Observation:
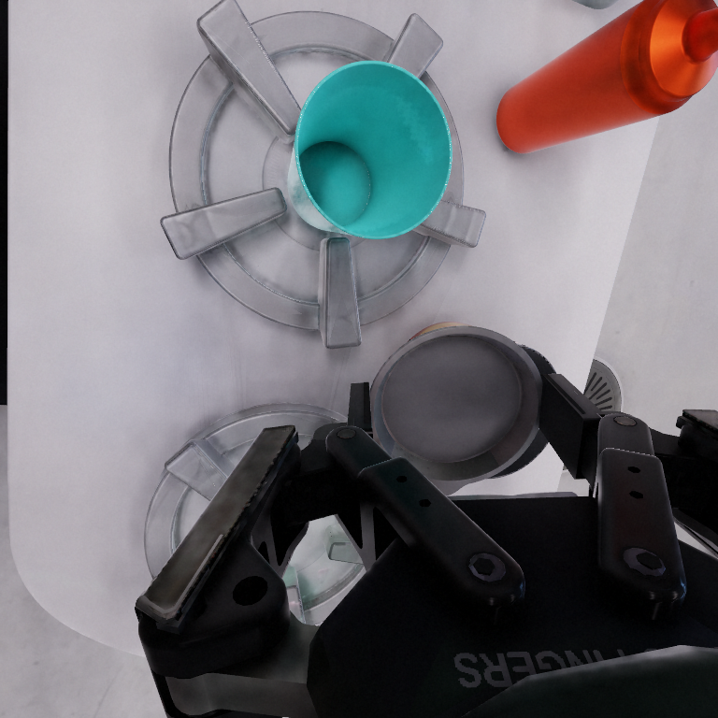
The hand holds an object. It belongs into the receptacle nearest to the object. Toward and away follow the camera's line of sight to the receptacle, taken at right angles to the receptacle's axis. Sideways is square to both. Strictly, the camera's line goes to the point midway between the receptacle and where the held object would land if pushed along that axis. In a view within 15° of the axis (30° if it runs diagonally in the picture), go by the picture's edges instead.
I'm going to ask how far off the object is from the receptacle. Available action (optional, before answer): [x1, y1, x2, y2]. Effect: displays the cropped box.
[260, 170, 670, 580]
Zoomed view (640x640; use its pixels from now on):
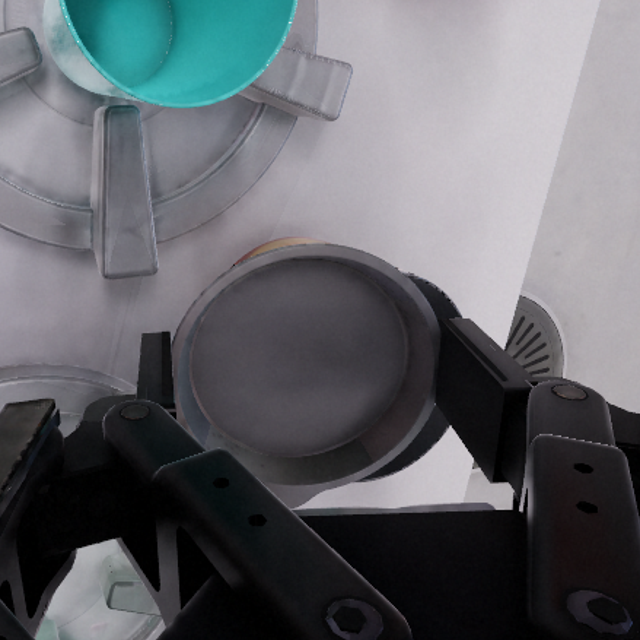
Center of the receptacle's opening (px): (376, 380)

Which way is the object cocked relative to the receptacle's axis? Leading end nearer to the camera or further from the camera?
Further

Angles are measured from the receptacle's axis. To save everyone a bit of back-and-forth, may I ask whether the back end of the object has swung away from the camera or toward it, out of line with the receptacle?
Toward
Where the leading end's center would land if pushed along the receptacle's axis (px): (279, 348)
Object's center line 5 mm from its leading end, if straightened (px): (306, 367)
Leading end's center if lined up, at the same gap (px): (397, 394)
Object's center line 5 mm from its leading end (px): (301, 370)

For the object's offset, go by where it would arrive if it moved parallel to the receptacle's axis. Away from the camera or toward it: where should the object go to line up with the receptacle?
Away from it

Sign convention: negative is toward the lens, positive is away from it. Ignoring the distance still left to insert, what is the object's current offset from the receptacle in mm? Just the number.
-31
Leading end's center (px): (297, 361)

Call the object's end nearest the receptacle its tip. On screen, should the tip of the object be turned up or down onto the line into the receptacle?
down

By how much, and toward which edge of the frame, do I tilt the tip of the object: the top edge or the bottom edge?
14° toward the bottom edge
